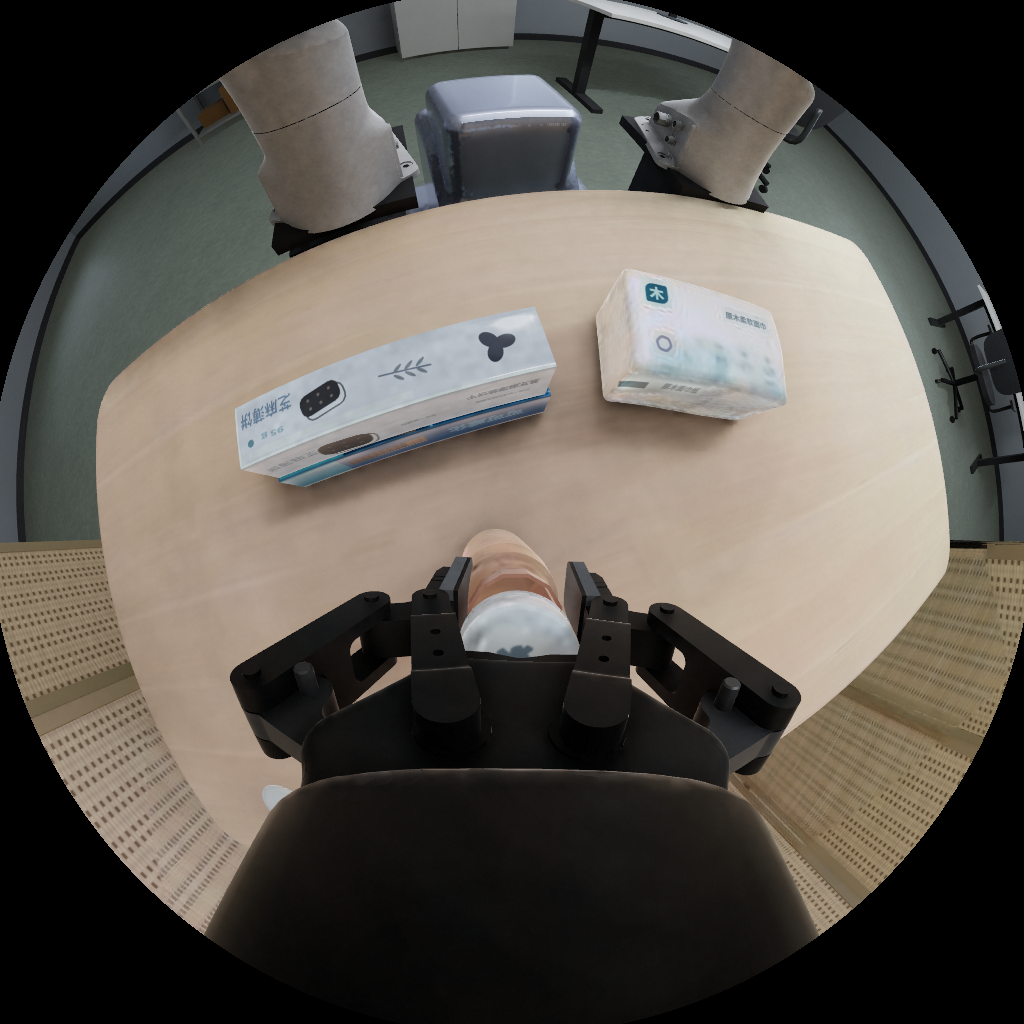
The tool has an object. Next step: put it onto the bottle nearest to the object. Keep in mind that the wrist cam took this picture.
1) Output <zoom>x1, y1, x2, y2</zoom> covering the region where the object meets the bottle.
<zoom>390, 550, 630, 790</zoom>
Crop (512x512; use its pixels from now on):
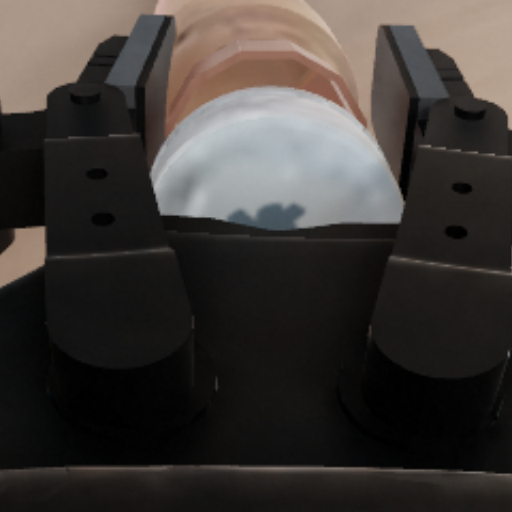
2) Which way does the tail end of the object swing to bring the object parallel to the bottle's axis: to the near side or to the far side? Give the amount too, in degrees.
2° to the far side
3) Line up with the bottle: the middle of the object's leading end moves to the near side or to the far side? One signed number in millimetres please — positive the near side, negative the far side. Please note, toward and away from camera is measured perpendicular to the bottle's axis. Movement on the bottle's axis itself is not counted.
+8
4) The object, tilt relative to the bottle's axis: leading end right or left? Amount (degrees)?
2° right
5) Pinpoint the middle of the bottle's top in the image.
(267, 149)
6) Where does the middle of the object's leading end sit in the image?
(270, 205)
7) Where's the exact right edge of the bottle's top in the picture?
(367, 125)
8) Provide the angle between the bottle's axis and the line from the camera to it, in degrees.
16
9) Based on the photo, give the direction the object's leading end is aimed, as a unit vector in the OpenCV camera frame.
[-0.01, 0.05, 1.00]
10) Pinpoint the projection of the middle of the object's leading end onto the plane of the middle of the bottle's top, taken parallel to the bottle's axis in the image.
(268, 196)
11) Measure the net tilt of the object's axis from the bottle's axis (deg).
3
